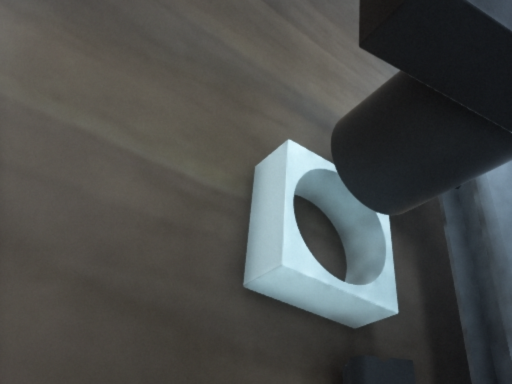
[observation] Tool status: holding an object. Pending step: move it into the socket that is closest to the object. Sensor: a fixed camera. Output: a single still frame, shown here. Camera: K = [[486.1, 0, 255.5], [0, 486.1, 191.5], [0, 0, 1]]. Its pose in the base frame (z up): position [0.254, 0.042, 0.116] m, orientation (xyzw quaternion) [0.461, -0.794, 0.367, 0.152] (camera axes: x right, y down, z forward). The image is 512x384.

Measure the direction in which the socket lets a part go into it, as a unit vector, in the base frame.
[0.00, 0.00, -1.00]
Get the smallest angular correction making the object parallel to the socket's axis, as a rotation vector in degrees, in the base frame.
[9, 0, 0]
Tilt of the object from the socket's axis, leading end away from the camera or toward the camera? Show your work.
If it were straight, the object would be seen about 60° from end-on
It's seen about 51° from end-on
Its rear end leans 60 - 51 = 9° toward the camera, so its leading end points away from the camera
Final answer: away
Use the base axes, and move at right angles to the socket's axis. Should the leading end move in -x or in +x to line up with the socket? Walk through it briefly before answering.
Move down in the image ≈ 11.3 mm, along [-1.00, 0.02, 0.00]
Move away from the camera ≈ -9.2 mm, along [-0.02, -1.00, 0.00]
x: 11.3 × -1.0 + -9.2 × -0.02 = -11.1 mm
Final answer: -x
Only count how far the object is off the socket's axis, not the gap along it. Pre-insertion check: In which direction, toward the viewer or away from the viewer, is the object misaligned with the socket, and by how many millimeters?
Away from the viewer, 9.2 mm
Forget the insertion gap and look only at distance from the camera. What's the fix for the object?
Move it toward the camera.
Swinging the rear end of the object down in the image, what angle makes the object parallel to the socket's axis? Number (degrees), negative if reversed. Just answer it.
-1
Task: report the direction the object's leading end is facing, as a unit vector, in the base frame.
[0.01, -0.15, -0.99]
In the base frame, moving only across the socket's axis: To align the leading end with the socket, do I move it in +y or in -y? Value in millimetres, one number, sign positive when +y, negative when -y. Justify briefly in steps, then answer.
Move down in the image ≈ 11.3 mm, along [-1.00, 0.02, 0.00]
Move away from the camera ≈ -9.2 mm, along [-0.02, -1.00, 0.00]
y: 11.3 × 0.02 + -9.2 × -1.0 = 9.4 mm
Final answer: +9.4
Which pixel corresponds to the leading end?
(375, 163)
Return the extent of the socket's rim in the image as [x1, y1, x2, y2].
[293, 168, 386, 285]
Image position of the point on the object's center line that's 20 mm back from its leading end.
(422, 132)
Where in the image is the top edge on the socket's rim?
(309, 170)
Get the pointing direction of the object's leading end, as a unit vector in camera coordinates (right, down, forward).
[-0.48, 0.38, 0.79]
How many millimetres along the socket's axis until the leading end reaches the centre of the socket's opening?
16.9 mm
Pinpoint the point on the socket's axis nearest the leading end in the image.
(381, 201)
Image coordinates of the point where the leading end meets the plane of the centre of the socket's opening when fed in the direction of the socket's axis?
(338, 186)
